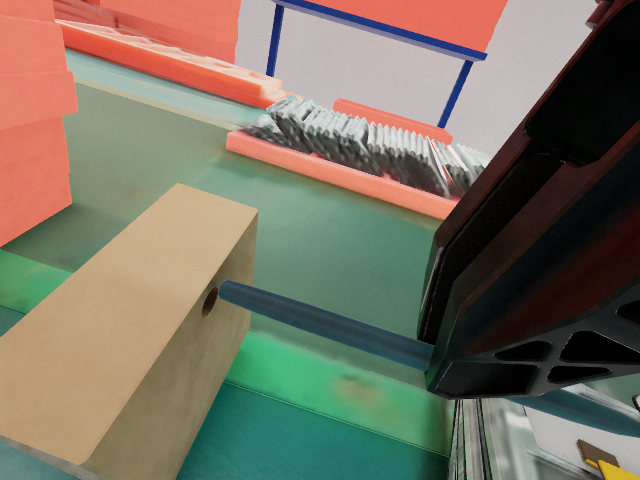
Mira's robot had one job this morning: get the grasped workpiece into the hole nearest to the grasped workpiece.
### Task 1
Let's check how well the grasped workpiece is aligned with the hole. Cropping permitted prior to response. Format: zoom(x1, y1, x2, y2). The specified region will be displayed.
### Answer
zoom(200, 200, 370, 370)
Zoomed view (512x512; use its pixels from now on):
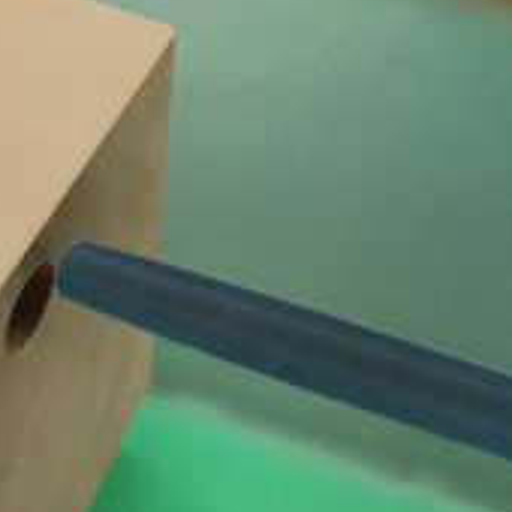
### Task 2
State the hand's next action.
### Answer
Move the grasped workpiece 4.2 mm toward the bottom of the picture and 4.9 mm further from the camera. Then guide it straight in.
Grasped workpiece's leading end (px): [62, 264]
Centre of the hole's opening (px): [30, 307]
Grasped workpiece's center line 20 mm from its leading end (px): [288, 341]
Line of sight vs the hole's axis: 72.4°
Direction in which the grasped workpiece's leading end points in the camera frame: [-0.95, -0.32, 0.02]
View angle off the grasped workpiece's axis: 75.0°
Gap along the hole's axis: 2.7 mm
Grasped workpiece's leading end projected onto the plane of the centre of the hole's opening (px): [33, 254]
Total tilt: 1.9°
